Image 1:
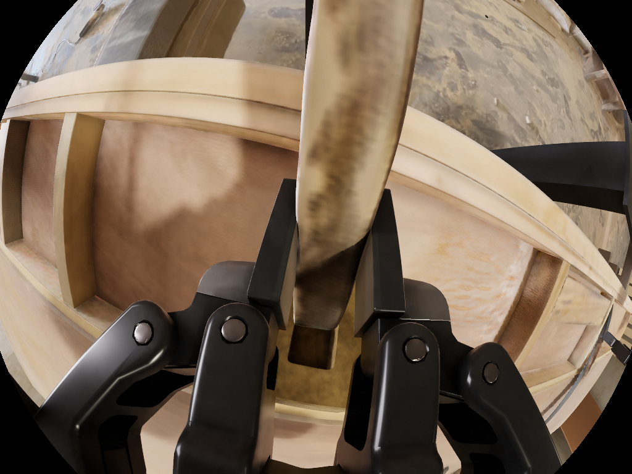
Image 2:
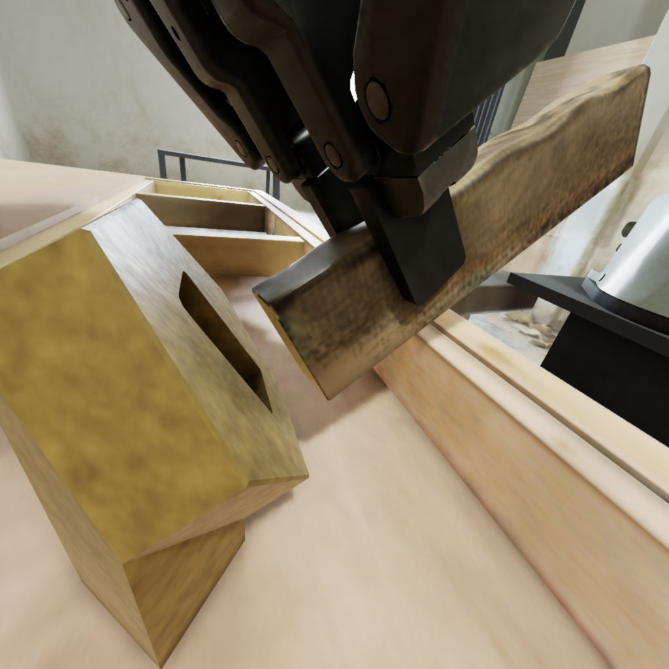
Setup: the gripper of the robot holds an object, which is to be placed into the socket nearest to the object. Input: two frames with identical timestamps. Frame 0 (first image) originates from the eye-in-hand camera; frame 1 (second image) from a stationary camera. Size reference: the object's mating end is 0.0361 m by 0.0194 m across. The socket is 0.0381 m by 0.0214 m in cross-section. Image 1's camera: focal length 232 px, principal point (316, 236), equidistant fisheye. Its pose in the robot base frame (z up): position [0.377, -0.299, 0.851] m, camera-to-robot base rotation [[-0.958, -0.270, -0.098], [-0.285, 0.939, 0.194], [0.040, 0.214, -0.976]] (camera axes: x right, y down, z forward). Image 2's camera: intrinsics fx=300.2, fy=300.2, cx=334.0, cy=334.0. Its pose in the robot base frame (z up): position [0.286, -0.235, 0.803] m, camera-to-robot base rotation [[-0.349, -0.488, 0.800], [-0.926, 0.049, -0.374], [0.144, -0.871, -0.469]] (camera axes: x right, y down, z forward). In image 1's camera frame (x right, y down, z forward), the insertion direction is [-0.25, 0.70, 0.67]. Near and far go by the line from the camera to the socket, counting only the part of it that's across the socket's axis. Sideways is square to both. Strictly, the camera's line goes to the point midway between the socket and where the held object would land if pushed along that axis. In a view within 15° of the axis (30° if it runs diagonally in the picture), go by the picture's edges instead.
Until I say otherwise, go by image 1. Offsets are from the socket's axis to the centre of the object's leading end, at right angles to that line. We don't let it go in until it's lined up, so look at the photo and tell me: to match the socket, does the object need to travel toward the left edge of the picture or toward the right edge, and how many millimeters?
Toward the right edge, 6.5 mm
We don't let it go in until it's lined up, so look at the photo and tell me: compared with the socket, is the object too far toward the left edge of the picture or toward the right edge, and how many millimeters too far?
Toward the left edge, 6.5 mm
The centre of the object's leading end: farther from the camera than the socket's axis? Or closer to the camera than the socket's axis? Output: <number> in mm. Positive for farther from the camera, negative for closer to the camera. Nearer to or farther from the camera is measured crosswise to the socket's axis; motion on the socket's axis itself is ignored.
10.4
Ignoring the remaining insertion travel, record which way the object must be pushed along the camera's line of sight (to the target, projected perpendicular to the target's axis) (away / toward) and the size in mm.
Toward, 10.4 mm
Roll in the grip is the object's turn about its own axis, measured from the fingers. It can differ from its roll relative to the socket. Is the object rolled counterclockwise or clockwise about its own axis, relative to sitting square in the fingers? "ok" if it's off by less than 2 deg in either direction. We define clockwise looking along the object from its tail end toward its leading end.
clockwise
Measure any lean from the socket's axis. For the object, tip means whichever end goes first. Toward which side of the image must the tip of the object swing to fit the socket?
Left
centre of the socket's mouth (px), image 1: (316, 328)
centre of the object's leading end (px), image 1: (320, 293)
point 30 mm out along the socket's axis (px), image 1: (337, 297)
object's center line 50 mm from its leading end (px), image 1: (338, 198)
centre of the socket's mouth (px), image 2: (229, 344)
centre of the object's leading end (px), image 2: (290, 346)
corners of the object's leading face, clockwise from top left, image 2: (248, 287), (271, 308), (329, 402), (302, 372)
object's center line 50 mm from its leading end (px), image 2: (415, 259)
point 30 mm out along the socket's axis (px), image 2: (330, 287)
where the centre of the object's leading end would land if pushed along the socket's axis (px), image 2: (252, 368)
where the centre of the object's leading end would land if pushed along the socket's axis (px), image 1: (314, 306)
